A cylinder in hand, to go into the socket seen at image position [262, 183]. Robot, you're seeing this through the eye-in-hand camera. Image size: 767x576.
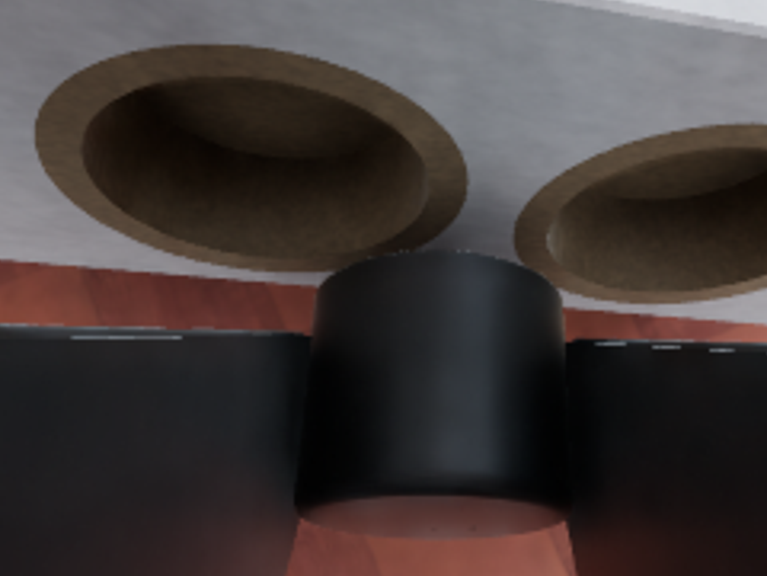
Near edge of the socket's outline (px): [247, 77]
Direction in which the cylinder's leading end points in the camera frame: [0.00, -0.88, 0.47]
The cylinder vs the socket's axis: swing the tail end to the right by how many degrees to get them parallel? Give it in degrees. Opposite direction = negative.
0.9
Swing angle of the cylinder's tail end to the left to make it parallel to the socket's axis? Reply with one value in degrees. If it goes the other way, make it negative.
-0.9
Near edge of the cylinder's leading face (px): [455, 249]
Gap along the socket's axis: 7.2 mm
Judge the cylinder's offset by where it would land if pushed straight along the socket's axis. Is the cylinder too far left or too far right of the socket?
right
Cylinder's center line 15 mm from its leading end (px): [436, 433]
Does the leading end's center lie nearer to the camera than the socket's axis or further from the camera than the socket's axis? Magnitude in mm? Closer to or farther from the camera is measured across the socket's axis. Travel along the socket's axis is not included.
Further, 12.8 mm
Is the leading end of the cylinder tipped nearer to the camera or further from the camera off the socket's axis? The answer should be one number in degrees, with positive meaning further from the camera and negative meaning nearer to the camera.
0.3
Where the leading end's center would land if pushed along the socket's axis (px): [439, 250]
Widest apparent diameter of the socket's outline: 351 px
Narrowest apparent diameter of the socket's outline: 177 px
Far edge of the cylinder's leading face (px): [426, 349]
